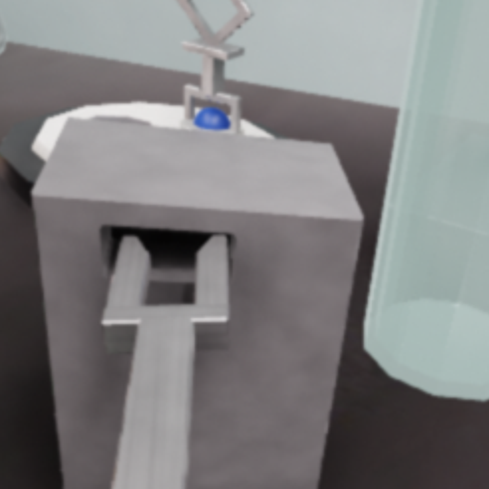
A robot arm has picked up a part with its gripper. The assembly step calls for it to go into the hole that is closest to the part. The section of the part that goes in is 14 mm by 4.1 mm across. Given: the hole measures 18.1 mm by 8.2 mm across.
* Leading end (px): (175, 248)
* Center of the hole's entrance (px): (169, 256)
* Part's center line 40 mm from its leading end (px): (156, 441)
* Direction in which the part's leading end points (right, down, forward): [-0.17, -0.58, 0.80]
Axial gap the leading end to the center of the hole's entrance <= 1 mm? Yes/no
Yes
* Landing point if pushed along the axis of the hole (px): (176, 246)
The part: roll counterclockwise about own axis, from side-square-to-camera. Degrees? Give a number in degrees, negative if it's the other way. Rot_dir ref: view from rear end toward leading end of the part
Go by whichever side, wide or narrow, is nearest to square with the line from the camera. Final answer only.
+10
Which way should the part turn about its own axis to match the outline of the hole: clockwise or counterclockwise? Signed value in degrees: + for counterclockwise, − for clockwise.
-5
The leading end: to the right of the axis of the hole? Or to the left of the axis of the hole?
Right
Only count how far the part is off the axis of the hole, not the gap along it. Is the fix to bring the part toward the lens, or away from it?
Away from the lens, 2 mm.
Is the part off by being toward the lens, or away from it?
Toward the lens, 2 mm.
